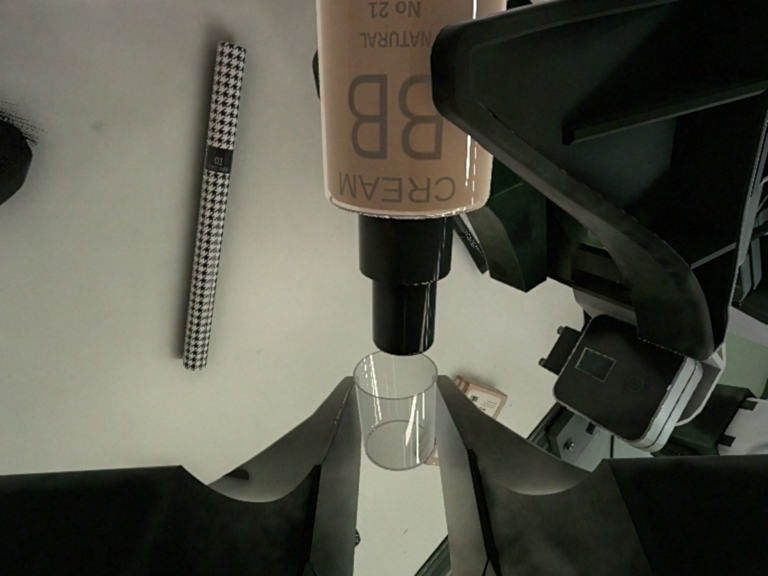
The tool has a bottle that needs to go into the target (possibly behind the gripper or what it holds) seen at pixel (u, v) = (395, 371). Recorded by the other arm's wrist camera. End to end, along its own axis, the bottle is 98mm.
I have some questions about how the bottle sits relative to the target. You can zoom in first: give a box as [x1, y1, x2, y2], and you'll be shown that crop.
[230, 90, 600, 460]
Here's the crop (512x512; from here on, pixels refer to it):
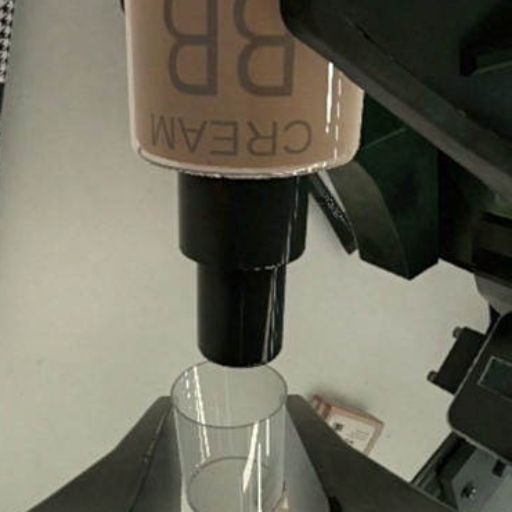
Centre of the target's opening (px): (228, 389)
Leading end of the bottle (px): (239, 349)
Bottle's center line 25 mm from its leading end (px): (242, 224)
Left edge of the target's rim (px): (172, 391)
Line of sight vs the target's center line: 53.7 degrees
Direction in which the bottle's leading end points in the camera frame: [0.00, 0.92, 0.39]
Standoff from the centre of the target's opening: 7.9 mm
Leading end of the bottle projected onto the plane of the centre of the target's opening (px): (240, 383)
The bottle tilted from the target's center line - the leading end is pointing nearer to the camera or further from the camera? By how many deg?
3.5 degrees nearer
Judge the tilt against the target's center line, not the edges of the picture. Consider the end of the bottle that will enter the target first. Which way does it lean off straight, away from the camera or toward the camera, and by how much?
Toward the camera, 3.5°
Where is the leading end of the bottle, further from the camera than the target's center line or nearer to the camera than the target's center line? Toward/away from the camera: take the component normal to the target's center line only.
Further
